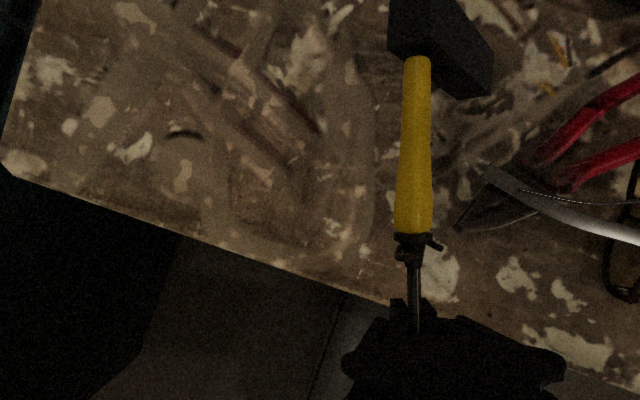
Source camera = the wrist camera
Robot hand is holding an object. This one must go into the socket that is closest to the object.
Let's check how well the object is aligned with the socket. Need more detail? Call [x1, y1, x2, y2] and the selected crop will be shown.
[330, 0, 500, 170]
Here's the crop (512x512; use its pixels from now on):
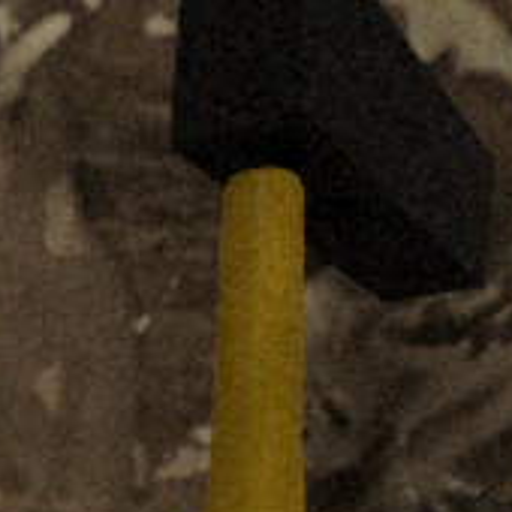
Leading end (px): (264, 180)
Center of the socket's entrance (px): (266, 157)
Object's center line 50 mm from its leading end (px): (257, 457)
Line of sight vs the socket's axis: 65 degrees
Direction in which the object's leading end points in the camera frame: [0.00, -1.00, -0.07]
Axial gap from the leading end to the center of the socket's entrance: 4.1 mm
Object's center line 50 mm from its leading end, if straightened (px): (243, 455)
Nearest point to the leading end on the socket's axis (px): (264, 180)
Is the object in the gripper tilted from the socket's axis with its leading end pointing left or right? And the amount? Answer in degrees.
Left, 3 degrees
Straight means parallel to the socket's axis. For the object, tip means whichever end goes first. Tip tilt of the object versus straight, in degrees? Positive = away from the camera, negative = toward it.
-4°
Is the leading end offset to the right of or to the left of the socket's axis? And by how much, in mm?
0.0 mm
